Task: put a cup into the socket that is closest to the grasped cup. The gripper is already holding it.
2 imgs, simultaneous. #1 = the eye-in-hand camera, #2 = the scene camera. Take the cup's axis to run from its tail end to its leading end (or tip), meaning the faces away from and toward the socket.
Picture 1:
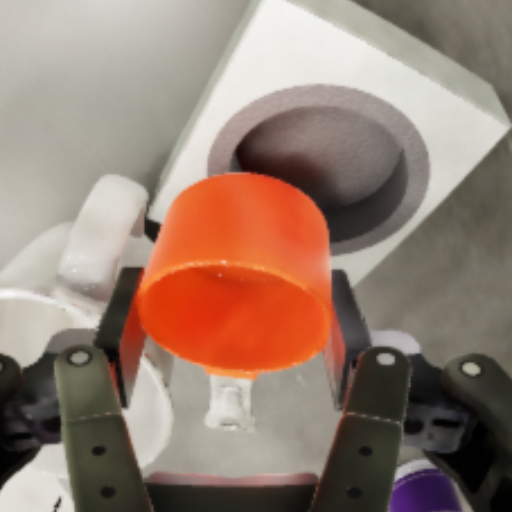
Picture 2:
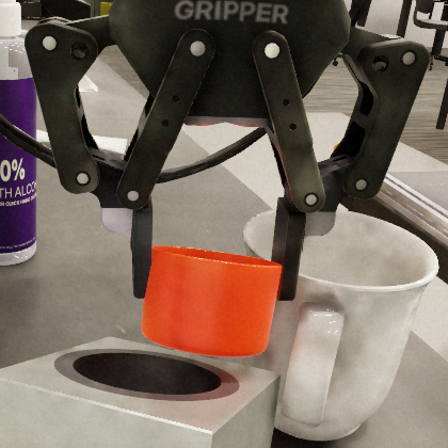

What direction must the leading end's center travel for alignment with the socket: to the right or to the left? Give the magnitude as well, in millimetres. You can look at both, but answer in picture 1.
right, 21.3 mm
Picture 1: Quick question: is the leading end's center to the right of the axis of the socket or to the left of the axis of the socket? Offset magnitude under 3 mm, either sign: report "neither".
left
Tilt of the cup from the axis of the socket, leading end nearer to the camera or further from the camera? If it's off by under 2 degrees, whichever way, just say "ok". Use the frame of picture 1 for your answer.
ok
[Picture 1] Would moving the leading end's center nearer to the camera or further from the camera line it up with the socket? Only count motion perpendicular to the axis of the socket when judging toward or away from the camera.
nearer
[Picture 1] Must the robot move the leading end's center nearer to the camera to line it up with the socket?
yes
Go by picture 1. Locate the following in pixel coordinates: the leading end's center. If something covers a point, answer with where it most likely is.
(246, 231)
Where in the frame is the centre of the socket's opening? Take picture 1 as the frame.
(318, 182)
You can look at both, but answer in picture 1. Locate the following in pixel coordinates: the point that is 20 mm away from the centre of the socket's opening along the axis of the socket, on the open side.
(318, 229)
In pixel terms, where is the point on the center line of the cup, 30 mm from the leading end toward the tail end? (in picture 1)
(235, 310)
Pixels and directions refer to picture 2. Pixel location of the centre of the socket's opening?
(147, 371)
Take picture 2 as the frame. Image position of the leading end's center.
(203, 342)
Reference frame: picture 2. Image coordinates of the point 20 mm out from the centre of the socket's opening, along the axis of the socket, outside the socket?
(154, 319)
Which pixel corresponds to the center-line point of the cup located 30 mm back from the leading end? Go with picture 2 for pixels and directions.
(213, 268)
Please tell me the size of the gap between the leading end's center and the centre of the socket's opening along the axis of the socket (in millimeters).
10.8 mm
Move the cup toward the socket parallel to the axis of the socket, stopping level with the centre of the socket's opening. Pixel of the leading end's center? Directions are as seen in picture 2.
(199, 369)
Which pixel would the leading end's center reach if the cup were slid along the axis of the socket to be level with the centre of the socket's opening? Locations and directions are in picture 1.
(249, 207)
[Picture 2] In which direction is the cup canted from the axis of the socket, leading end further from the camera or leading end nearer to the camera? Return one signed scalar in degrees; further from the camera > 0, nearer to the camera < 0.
0
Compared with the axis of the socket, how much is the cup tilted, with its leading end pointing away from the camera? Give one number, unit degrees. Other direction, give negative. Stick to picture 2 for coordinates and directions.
0
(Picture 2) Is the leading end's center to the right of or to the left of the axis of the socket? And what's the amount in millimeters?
right, 19.8 mm
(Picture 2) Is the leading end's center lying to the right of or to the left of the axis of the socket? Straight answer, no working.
right
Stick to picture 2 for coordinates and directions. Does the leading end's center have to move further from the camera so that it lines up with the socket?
no
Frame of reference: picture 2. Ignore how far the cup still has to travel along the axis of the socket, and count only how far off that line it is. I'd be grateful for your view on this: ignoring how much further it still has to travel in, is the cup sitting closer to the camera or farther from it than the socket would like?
farther
